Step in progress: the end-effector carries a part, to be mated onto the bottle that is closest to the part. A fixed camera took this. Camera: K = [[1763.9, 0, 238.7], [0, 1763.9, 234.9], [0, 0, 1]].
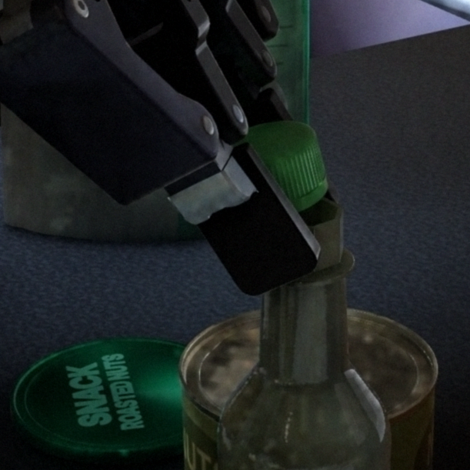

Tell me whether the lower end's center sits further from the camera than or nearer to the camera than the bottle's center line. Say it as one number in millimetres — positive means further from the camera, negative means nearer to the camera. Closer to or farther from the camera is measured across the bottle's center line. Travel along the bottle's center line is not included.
1.9

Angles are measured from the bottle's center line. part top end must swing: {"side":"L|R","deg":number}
{"side":"R","deg":12.1}

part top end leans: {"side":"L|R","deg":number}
{"side":"L","deg":12.1}
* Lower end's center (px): (278, 196)
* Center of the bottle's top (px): (303, 211)
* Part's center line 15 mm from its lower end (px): (264, 143)
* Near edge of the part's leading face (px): (277, 218)
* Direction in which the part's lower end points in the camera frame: [0.23, 0.88, 0.43]
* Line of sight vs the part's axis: 65.7 deg
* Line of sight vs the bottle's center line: 65.4 deg
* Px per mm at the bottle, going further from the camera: 1.6
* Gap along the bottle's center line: 3.4 mm
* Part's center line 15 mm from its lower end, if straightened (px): (277, 142)
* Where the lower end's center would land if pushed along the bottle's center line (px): (278, 208)
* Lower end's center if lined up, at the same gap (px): (303, 199)
